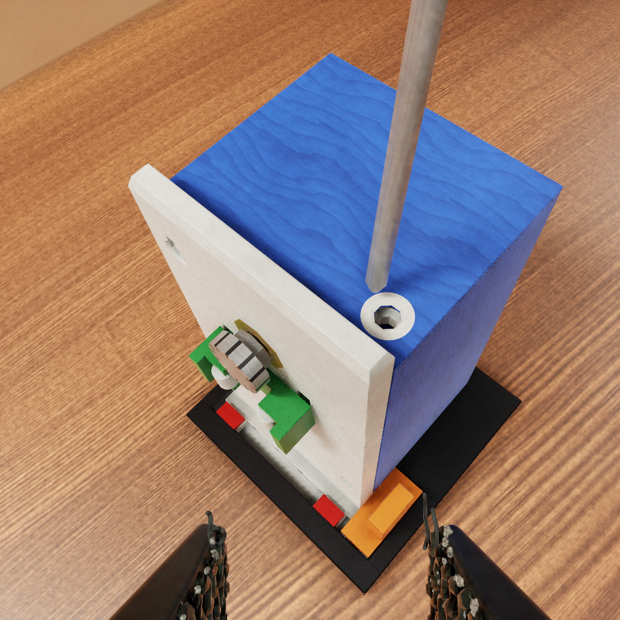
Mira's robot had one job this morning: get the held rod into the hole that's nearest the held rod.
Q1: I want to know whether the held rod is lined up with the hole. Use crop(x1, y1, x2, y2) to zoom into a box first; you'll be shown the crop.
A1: crop(320, 230, 450, 360)
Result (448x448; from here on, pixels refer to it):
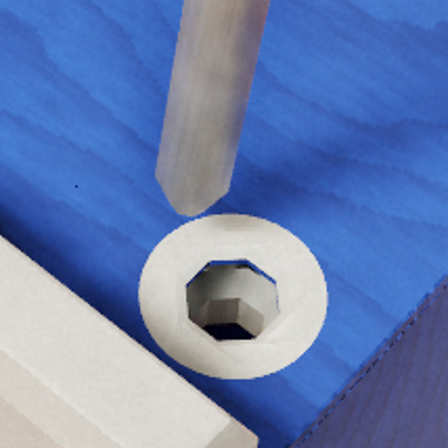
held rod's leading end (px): (188, 204)
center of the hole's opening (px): (232, 295)
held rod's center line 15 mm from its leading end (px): (207, 103)
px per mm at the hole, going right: 10.5
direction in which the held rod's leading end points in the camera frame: [-0.03, 0.58, 0.82]
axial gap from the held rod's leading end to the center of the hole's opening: 4.9 mm
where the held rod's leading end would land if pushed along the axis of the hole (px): (186, 229)
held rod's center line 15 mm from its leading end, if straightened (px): (193, 121)
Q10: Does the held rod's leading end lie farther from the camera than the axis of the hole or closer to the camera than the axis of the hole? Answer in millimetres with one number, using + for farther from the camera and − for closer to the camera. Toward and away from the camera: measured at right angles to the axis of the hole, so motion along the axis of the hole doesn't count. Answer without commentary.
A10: 6.8
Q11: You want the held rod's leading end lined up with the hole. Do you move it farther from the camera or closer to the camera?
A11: closer
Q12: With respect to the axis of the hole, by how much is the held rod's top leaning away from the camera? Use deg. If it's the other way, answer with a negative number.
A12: 7.8
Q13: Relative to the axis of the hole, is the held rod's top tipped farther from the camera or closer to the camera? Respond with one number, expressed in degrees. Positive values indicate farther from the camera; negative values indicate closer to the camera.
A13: 7.8
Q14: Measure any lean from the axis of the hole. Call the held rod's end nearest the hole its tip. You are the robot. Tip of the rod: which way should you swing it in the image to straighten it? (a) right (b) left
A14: a
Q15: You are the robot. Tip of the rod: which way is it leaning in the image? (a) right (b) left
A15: b
